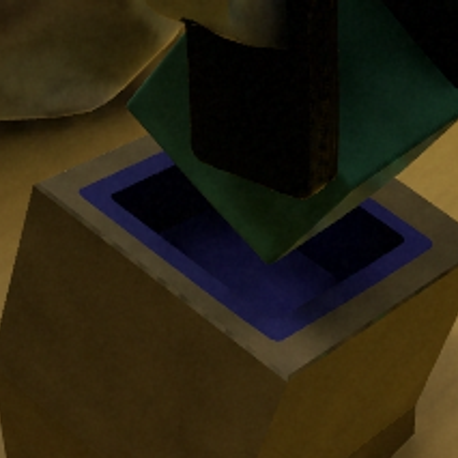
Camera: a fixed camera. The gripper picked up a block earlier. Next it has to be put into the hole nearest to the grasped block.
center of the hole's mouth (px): [262, 218]
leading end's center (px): [263, 145]
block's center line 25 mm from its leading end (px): [342, 56]
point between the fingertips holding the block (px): [340, 126]
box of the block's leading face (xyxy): [125, 30, 390, 257]
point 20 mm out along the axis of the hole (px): [297, 121]
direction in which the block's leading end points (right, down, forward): [-0.50, 0.45, 0.74]
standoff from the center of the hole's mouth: 14.9 mm
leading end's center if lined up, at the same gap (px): [288, 146]
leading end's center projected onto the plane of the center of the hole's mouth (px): [238, 217]

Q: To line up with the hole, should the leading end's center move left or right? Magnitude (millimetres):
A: right, 3.8 mm

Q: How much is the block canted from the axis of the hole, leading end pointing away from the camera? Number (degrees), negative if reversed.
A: 15

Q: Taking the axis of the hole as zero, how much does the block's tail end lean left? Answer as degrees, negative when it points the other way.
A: -16

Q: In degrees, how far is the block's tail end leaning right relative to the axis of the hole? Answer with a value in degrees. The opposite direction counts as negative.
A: 16

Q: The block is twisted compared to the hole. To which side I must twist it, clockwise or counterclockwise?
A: Clockwise

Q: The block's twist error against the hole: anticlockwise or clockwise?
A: The twist error is anticlockwise.

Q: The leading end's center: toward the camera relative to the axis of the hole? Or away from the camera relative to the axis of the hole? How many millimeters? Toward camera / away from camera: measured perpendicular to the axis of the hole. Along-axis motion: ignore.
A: toward, 1.9 mm

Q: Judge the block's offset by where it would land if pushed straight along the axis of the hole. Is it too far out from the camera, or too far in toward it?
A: Too far in toward the camera, 1.9 mm.
